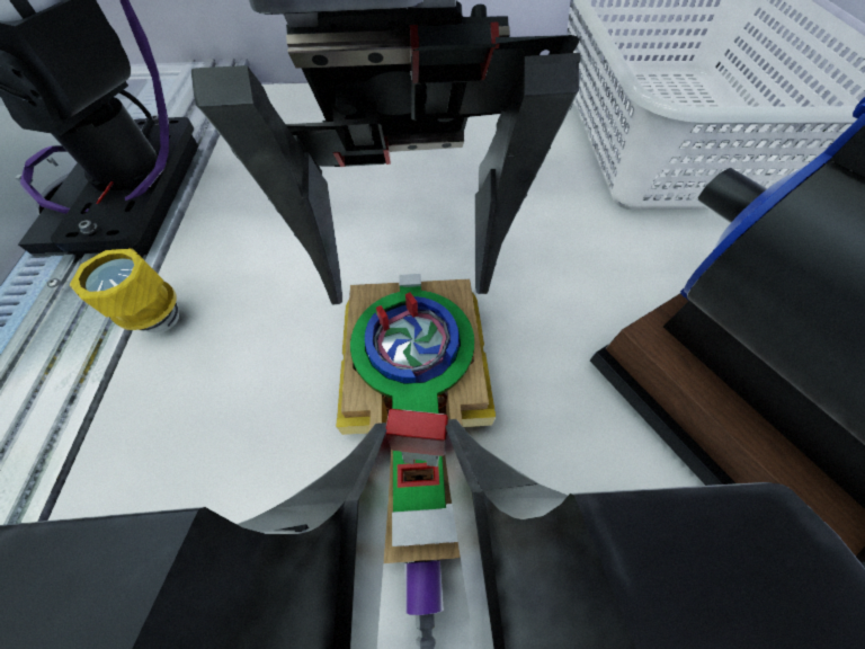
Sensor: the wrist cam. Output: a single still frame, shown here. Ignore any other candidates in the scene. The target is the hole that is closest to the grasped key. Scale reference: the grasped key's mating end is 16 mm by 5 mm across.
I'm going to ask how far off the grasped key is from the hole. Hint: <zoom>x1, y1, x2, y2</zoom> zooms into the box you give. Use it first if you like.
<zoom>370, 400, 490, 520</zoom>
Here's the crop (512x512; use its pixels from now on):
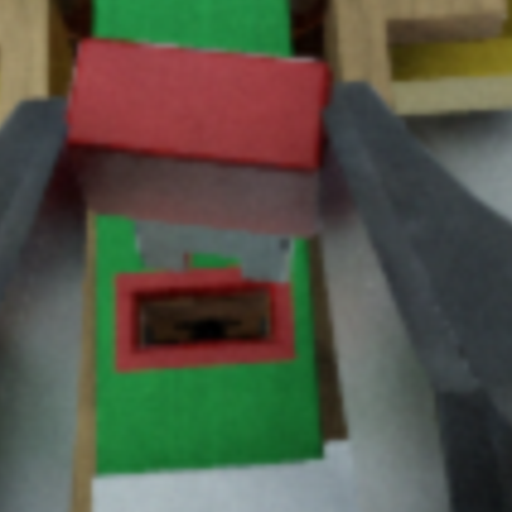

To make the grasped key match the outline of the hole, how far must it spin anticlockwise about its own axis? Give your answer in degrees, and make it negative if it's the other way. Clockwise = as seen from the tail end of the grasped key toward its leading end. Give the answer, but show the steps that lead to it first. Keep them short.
Across its leading end, its midline runs from (155, 254) to (284, 268)
Matched to the hole, that would run from (155, 266) to (284, 257)
So it's rolled about 10° clockwise
Final answer: 10

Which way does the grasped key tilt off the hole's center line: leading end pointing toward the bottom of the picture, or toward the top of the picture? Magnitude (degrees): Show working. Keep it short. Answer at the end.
Leading end at (219, 261)
50 mm back along its center line: (199, 109)
If it were straight, that would be at (205, 135)
The difference has a component of 26.0 px toward the top of the picture
At about 11.72 px/mm, that's 26.0 / 11.72 = 2.2 mm
Its tail end leans asin(2.2 / 50) = 3° that way, so its leading end points toward the bottom of the picture
Final answer: Down, 3 degrees

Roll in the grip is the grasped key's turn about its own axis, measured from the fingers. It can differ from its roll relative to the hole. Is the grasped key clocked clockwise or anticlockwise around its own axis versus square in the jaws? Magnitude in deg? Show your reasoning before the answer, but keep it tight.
Across its leading end, its midline runs from (155, 254) to (284, 268)
Square in the fingers, that would run from (155, 265) to (284, 257)
So it's rolled about 10° clockwise
Final answer: Clockwise, 10 degrees
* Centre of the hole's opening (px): (204, 316)
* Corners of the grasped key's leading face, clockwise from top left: (158, 238), (285, 253), (282, 284), (153, 269)
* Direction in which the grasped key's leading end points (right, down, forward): [0.01, 0.57, 0.82]
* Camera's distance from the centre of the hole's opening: 21.7 cm
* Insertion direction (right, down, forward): [0.00, 0.53, 0.85]
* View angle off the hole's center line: 10 degrees

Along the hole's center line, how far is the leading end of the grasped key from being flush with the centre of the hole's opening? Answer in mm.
Hard to tell from nearly end-on: about 21 to 44 mm. A side view would settle it.
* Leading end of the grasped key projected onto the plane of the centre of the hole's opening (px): (226, 314)
